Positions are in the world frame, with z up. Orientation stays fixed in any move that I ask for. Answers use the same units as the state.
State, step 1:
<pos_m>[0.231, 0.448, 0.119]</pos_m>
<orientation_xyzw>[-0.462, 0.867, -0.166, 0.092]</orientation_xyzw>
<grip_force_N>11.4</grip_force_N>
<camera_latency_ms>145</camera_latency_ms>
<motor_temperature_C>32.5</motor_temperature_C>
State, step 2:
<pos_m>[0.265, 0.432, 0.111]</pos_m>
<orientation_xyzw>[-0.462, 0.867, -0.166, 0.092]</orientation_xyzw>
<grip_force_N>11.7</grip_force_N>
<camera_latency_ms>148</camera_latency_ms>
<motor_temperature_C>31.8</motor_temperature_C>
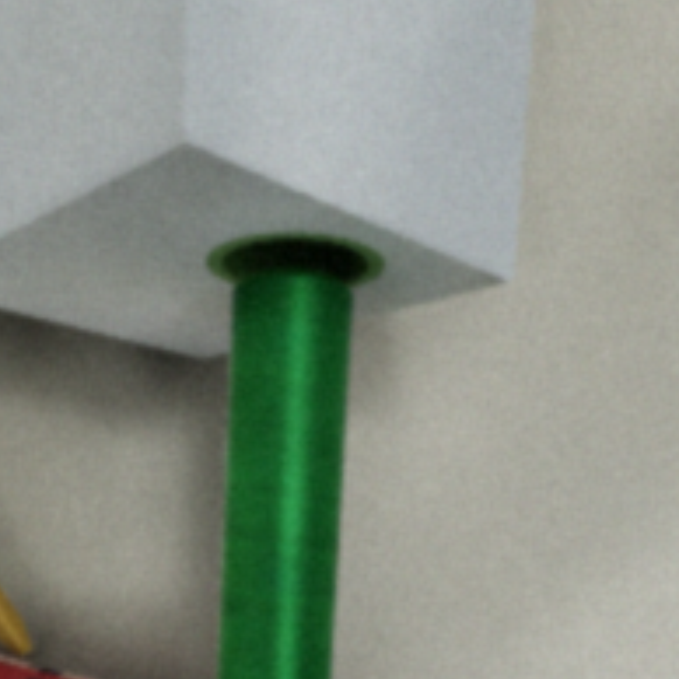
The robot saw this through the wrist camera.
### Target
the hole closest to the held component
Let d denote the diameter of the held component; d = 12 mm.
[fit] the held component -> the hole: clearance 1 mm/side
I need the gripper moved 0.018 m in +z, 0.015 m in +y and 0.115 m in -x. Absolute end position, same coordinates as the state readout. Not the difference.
[0.150, 0.447, 0.129]
